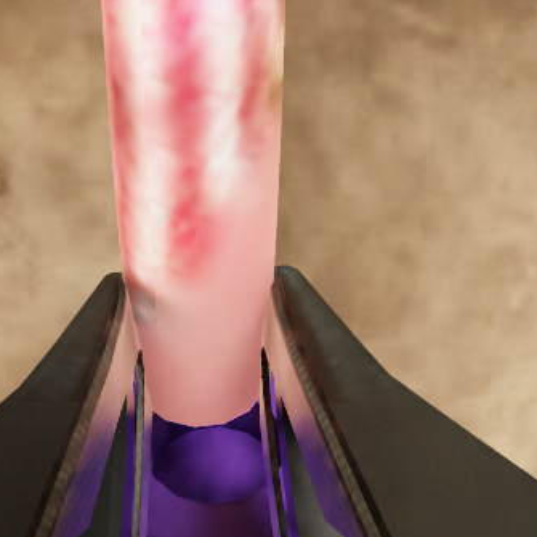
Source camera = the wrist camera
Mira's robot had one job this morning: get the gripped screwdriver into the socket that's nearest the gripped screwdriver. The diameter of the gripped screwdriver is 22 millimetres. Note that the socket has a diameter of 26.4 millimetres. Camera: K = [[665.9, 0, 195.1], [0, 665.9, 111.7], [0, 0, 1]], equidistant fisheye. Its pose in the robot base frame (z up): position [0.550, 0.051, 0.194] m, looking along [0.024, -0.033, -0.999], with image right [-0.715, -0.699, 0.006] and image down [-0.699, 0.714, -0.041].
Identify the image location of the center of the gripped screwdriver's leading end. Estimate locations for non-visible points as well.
(200, 386)
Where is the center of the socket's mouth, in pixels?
(215, 444)
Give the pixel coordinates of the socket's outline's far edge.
(213, 390)
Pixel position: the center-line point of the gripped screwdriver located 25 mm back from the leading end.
(198, 267)
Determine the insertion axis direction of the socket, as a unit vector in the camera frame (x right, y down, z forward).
[0.03, 0.88, 0.47]
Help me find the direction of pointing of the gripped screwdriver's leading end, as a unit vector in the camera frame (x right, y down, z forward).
[0.02, 0.92, 0.40]
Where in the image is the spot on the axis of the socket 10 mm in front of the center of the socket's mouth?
(214, 413)
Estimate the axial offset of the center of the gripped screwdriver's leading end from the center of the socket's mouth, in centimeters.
1.8
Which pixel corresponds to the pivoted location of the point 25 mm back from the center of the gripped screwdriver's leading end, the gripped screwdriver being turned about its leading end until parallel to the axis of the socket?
(196, 276)
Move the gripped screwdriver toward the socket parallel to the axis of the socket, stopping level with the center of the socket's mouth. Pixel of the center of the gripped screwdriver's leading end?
(202, 445)
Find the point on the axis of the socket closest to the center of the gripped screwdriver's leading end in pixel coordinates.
(214, 385)
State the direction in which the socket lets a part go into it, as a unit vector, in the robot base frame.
[-0.63, 0.60, -0.50]
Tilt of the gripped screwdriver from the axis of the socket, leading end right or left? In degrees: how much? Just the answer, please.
1° left
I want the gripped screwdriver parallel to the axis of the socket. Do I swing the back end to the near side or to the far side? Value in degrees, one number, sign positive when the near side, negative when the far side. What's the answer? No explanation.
5
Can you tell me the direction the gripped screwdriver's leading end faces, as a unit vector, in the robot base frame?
[-0.64, 0.63, -0.43]
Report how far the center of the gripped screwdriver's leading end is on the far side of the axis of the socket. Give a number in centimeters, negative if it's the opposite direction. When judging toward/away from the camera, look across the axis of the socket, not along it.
0.0
